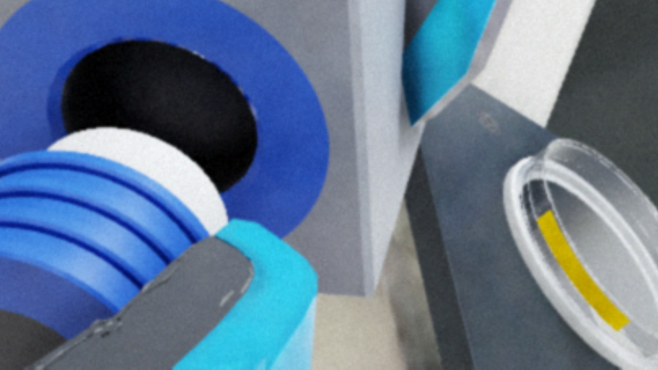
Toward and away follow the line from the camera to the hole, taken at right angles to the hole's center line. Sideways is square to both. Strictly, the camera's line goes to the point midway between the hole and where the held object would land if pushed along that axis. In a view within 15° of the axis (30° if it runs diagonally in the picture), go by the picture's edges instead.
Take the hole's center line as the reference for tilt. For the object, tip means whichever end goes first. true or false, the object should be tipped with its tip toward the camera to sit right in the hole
true
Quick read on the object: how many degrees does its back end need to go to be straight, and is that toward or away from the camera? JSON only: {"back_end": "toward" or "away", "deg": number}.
{"back_end": "away", "deg": 2}
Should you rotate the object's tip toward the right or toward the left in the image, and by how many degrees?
Toward the left, 4°
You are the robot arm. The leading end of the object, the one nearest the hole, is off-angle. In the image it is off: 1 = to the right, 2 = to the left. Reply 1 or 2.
1
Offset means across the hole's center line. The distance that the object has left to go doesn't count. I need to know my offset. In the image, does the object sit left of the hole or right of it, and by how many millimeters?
Right of it, 3 mm
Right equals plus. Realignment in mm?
-3 mm
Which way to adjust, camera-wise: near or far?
Near.
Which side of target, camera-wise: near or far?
Far.
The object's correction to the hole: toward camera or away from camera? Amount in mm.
Toward camera, 4 mm.
